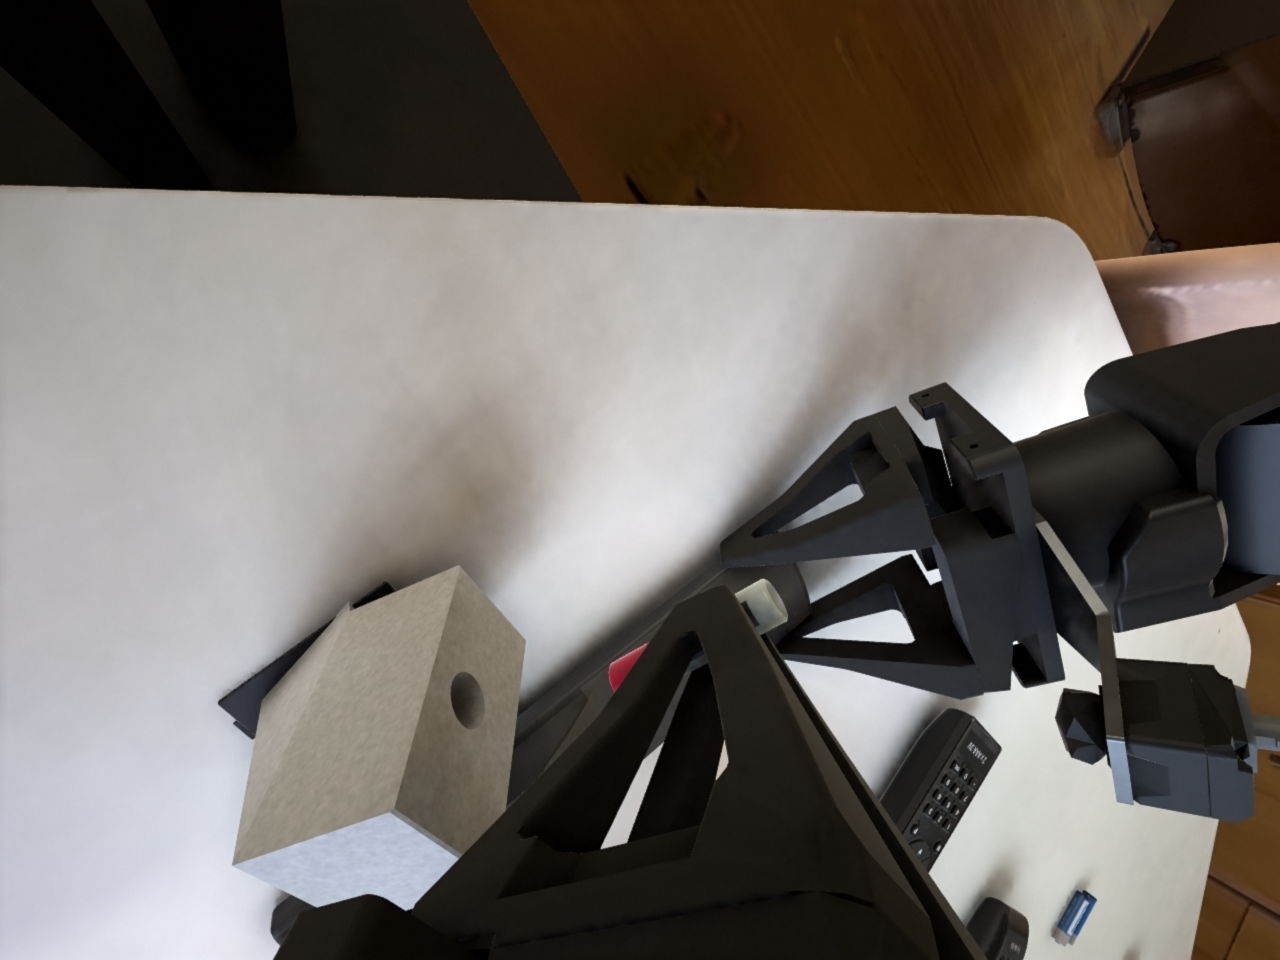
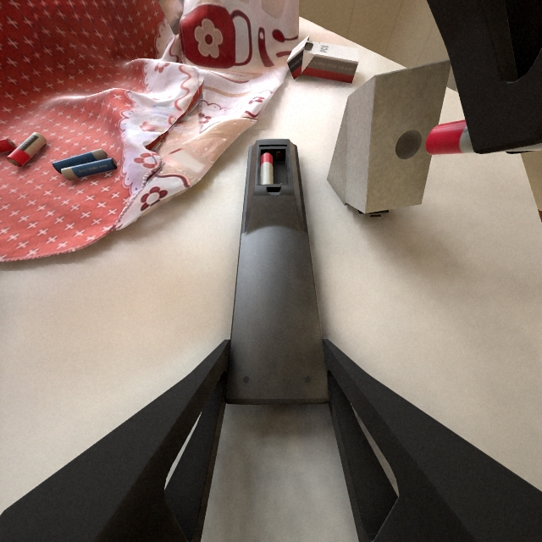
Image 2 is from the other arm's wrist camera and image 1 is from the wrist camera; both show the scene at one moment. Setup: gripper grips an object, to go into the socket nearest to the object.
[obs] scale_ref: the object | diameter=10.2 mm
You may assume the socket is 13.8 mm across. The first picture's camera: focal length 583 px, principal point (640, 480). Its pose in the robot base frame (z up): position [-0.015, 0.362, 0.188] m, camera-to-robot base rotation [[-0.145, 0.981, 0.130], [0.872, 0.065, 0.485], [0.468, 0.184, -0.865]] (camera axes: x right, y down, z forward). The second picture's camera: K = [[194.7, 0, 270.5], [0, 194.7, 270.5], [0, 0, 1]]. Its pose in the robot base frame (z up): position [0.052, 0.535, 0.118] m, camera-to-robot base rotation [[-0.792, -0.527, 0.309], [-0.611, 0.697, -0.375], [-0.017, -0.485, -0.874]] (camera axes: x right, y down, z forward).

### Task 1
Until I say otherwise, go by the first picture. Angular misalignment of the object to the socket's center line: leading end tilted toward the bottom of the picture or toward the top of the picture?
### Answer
Down
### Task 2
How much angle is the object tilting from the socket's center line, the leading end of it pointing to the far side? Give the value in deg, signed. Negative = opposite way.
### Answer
8
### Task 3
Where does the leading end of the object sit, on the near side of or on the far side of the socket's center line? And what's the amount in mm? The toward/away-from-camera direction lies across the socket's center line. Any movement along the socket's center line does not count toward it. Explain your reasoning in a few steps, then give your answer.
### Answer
The first picture: leading end at (616, 685), socket at (468, 700)
The second picture: leading end at (433, 140), socket at (408, 145)
Let g be the gap along the axis, d the offset away from the first picture's camera, and s the offset downward in the first picture
s ≈ 8.6 mm
In the first picture it looks 33.1 mm out along the axis: 0.84 g + 0.54 d - 0.02 s = 33.1
In the second picture it looks 8.4 mm out along the axis: 0.51 g - 0.59 d - 0.62 s = 8.4
Solving: g = 35.1 mm, d = 7.0 mm
=> Far side, 7.0 mm
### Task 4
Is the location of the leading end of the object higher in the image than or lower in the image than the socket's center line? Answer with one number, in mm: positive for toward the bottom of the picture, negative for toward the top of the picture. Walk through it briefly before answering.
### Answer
Leading end at (616, 685), socket at (468, 700)
Gap along the axis ≈ 34.9 mm
Pushed straight in, it lands at (492, 730)
Its miss has a component of 36.5 px toward the bottom of the picture
Scale that way ≈ 4.22 px/mm
Offset = 36.5 / 4.22 = 8.6 mm
=> 8.6
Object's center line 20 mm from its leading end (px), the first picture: (685, 648)
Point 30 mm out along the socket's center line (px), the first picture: (576, 659)
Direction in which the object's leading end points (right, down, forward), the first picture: [-0.80, 0.53, 0.28]
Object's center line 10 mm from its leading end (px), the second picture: (459, 137)
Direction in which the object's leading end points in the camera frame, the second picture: [-0.20, -0.47, 0.86]
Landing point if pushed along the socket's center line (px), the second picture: (388, 145)
